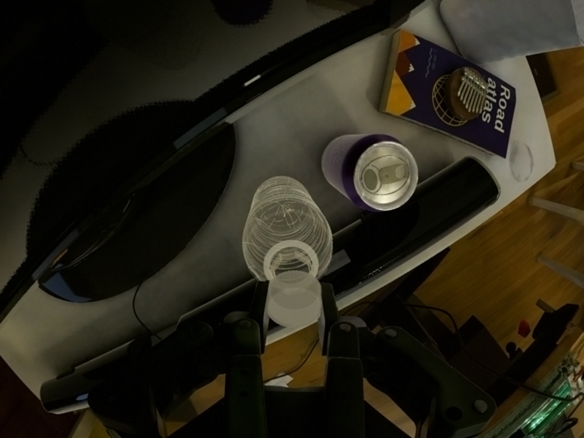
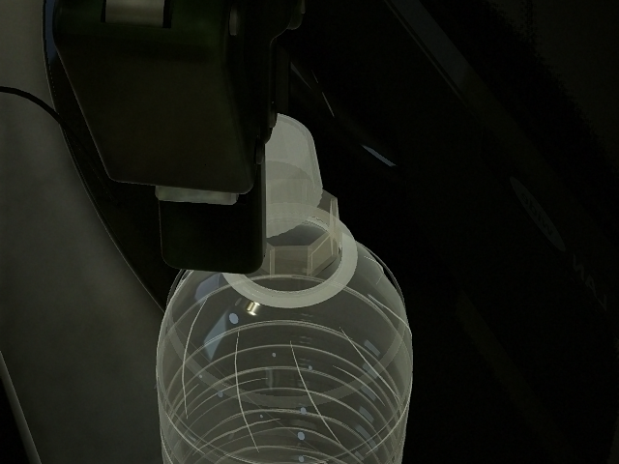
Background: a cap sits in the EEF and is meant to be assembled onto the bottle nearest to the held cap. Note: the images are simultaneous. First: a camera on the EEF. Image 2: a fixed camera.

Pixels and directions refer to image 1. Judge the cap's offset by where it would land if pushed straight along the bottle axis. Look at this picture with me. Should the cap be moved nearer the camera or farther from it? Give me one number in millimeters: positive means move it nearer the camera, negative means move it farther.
+7.1 mm

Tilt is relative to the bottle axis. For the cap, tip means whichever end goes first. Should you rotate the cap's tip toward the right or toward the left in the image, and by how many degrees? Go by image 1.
Toward the left, 6°

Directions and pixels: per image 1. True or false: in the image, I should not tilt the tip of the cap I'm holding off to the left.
False

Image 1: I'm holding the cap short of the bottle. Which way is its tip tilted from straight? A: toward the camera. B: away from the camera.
A
